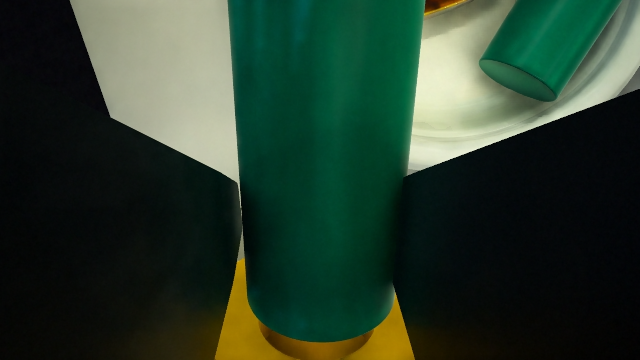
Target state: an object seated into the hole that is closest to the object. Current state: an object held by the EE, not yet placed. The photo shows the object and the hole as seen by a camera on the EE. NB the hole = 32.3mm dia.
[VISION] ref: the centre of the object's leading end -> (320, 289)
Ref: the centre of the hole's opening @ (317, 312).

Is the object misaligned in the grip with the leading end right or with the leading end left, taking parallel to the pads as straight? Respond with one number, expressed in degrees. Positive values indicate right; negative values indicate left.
+1

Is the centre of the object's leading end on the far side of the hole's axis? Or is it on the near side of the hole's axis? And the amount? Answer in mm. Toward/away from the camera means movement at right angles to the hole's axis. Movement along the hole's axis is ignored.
20.9 mm to the near side

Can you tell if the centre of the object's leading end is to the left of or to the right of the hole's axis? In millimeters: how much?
0.8 mm right

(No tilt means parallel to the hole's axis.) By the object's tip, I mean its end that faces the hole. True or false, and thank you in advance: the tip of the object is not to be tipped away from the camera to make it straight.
False
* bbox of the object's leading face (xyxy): [247, 249, 394, 344]
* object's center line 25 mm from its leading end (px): (322, 175)
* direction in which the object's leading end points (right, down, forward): [-0.01, 0.92, 0.39]
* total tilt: 3°
